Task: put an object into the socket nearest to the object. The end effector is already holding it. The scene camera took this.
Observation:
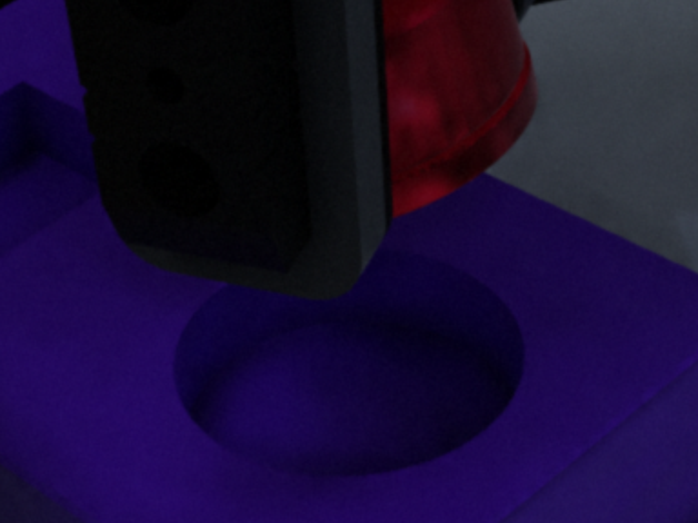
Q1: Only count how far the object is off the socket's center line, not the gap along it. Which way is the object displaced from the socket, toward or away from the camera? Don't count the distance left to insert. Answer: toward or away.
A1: away
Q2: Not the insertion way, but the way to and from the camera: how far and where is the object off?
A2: 2.3 mm too far from the camera
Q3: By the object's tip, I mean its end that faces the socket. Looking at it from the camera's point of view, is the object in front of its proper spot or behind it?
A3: behind
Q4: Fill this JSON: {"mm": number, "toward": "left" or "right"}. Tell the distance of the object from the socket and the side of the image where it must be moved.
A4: {"mm": 2.8, "toward": "left"}
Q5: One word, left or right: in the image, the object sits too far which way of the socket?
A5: right
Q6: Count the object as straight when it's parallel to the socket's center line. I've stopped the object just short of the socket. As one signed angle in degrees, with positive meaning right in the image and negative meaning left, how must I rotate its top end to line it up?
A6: 13°
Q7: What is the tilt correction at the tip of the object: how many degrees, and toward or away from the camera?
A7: 6° away from the camera
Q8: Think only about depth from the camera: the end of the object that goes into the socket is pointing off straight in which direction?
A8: Toward the camera
